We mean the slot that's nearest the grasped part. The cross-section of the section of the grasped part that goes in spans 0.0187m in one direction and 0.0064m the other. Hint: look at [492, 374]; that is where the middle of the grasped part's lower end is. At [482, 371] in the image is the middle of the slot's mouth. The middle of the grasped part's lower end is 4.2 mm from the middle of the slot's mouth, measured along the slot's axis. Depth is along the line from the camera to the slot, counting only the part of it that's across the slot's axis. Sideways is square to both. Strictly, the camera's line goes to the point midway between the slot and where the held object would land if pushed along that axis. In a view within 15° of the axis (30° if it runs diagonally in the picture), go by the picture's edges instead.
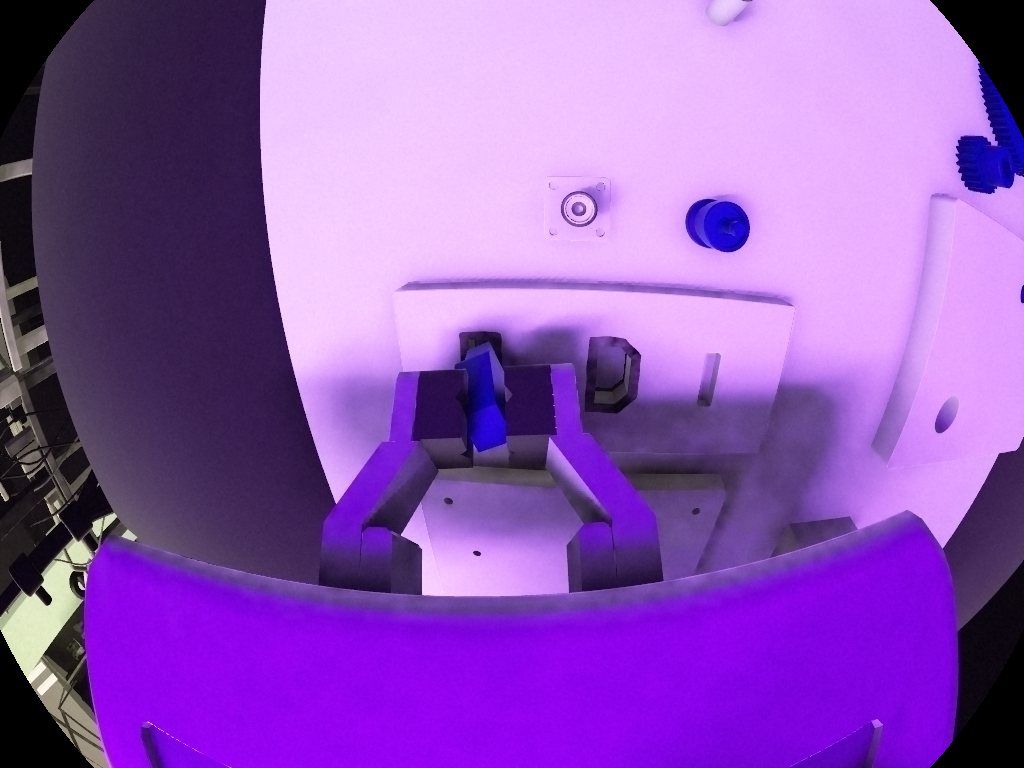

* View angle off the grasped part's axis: 26°
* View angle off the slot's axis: 27°
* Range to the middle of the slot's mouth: 11.2 cm
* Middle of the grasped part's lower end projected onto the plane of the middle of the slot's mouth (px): [495, 368]
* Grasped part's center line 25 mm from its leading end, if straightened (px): [472, 423]
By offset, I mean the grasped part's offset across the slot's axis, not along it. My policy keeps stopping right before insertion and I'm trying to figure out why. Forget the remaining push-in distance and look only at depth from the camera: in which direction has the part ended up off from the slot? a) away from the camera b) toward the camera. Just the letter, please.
b
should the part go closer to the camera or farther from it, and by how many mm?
farther from the camera, 3 mm
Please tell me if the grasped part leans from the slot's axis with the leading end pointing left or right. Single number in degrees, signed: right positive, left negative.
-7
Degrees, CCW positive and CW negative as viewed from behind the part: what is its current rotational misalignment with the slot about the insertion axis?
22°
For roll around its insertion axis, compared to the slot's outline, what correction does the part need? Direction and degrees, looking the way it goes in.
Clockwise 22°
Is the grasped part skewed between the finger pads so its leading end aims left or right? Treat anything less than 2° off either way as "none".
none
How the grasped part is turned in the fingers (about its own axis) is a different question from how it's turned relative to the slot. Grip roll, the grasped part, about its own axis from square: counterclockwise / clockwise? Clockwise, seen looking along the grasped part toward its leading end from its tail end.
Counterclockwise
